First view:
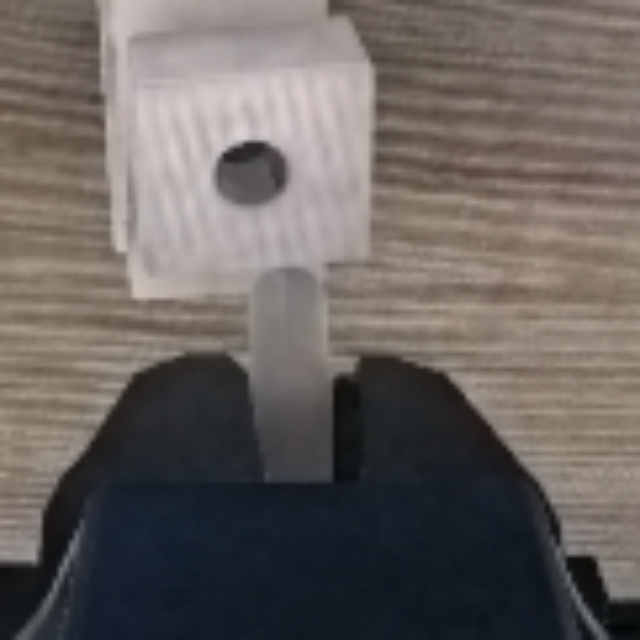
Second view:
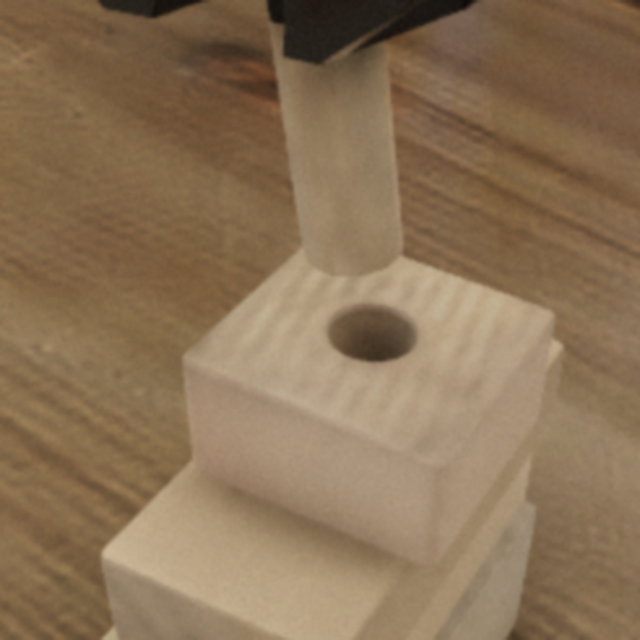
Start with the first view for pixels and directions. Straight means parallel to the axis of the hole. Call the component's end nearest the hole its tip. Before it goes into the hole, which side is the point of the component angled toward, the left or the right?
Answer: It's angled toward the right.
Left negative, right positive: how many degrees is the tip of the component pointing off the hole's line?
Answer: 7.1°
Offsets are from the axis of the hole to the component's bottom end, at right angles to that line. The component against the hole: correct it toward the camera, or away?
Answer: toward the camera
